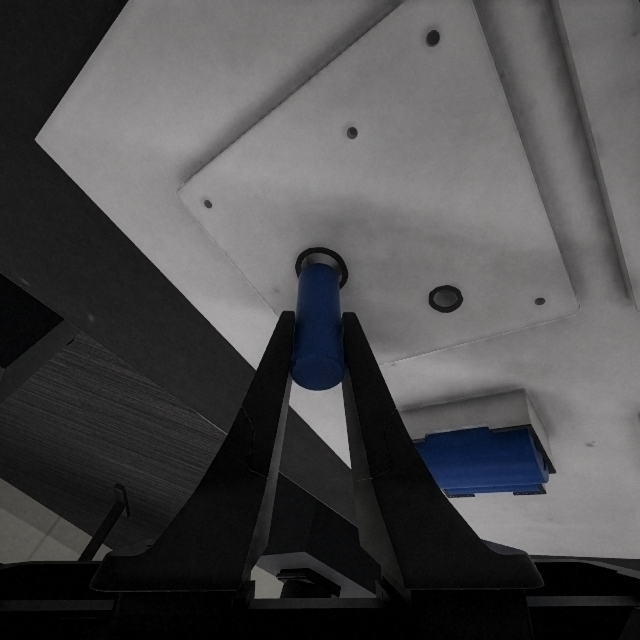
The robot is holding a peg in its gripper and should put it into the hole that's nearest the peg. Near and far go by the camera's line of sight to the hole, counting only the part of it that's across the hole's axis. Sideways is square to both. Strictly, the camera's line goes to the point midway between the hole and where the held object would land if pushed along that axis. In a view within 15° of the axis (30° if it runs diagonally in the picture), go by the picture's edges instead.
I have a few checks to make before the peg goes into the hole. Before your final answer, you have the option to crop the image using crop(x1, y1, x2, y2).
crop(230, 250, 390, 410)
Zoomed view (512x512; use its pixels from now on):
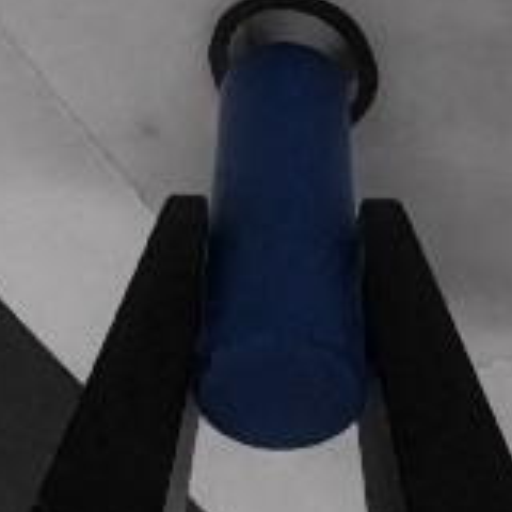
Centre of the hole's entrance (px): (291, 69)
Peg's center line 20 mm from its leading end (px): (283, 195)
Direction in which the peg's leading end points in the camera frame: [0.00, -0.64, 0.77]
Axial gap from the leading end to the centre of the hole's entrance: 3.3 mm
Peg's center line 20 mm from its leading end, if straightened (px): (238, 194)
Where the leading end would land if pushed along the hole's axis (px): (290, 80)
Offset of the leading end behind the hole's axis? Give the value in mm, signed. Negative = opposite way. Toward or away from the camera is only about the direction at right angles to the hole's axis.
1.7
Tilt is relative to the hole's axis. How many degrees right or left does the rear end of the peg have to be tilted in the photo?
13.2° left.
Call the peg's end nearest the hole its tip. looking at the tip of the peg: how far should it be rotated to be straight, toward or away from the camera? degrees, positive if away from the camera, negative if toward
-6.1°
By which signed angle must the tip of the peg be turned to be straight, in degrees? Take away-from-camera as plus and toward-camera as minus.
-6.1°
